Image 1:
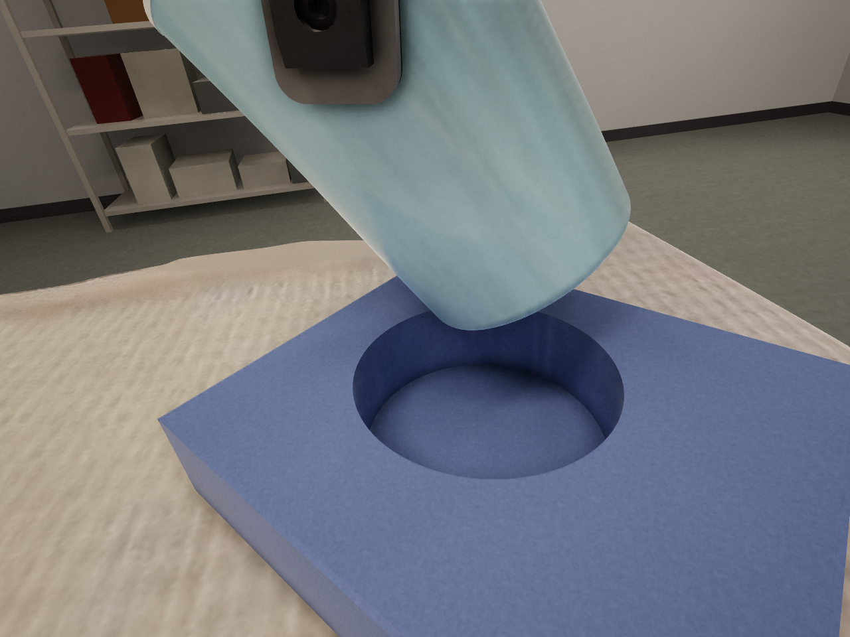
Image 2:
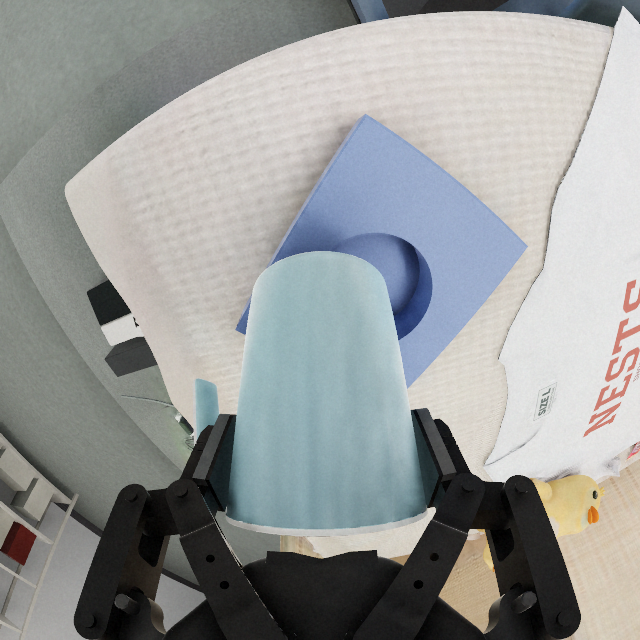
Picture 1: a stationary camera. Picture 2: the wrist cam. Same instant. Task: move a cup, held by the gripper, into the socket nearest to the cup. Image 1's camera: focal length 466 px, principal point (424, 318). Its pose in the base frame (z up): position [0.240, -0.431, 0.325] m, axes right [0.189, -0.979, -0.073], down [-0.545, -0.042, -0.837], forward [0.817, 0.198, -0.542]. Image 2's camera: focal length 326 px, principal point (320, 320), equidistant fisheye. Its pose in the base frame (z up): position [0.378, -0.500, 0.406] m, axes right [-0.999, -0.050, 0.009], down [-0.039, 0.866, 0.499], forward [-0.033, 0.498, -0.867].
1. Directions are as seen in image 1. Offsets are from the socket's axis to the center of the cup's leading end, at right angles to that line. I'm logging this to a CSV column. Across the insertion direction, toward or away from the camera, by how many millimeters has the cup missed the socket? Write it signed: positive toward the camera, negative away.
-30.1

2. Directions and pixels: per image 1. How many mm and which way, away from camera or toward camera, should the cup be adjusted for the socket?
30.1 mm toward the camera.

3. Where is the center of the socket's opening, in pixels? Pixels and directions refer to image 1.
(482, 371)

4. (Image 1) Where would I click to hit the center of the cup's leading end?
(528, 261)

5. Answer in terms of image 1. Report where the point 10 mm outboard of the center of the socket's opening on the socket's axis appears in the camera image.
(482, 342)

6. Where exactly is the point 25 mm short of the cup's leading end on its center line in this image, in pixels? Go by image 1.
(484, 196)

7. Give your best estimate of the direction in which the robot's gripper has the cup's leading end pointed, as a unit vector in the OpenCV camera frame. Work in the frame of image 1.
[0.60, 0.70, 0.39]

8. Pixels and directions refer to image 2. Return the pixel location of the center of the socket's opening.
(371, 295)

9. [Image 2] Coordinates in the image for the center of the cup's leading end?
(319, 289)

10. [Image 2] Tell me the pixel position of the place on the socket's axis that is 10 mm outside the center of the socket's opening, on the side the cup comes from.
(373, 303)

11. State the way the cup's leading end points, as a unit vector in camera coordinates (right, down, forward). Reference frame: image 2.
[-0.03, -0.89, 0.46]

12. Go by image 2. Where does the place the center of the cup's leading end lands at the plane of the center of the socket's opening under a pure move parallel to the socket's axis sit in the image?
(318, 274)

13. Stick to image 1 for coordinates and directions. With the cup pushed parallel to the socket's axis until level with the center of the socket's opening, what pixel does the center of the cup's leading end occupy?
(525, 315)

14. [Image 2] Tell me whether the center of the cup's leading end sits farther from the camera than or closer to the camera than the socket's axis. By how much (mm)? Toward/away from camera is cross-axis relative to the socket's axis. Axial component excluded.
19.1 mm closer

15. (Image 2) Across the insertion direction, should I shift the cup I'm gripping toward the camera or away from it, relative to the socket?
I should shift it away from the camera.
